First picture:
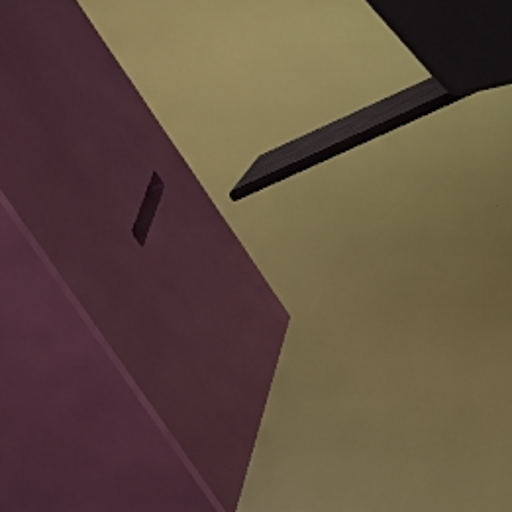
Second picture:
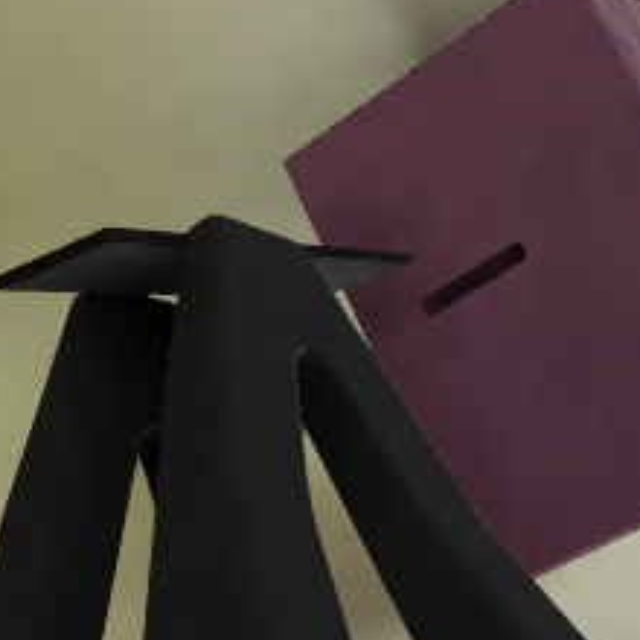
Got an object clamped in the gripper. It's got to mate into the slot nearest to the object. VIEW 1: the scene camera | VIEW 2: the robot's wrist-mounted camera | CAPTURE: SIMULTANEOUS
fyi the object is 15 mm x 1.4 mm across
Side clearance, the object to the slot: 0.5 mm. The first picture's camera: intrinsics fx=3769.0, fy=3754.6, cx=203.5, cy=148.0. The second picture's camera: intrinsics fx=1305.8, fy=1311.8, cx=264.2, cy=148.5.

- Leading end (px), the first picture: (244,179)
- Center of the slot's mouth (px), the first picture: (148,208)
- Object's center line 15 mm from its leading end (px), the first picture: (350,131)
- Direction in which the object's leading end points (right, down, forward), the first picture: [-0.85, 0.39, 0.36]
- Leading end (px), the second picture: (364,276)
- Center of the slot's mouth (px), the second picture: (472,279)
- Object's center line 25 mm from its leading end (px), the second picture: (253,270)
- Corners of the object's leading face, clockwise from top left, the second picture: (314,289), (412,252), (416,263), (317,299)
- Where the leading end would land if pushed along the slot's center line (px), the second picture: (395,276)
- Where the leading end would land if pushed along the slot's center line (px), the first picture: (186,207)
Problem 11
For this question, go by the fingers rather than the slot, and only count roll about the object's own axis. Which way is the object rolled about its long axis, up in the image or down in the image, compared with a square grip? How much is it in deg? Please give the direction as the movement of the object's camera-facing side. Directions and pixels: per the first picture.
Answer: 6 degrees up
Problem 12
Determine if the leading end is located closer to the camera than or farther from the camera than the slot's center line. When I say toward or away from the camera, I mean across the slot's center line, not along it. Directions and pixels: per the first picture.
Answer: Farther
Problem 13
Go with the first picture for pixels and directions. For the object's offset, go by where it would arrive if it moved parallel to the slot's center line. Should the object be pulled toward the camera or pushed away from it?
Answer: pulled
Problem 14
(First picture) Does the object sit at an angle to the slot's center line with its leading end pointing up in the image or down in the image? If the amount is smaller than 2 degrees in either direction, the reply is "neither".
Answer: neither
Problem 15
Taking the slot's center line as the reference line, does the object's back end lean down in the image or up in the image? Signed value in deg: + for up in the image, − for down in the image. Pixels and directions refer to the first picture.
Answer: -1
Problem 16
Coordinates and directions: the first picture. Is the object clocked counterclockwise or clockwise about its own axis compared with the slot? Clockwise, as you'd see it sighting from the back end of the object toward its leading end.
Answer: Clockwise
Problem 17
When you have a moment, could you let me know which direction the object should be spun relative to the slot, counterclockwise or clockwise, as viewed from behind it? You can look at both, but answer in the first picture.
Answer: Counterclockwise
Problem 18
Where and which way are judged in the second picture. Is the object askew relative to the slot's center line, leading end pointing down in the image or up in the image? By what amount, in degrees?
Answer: 1 degree down
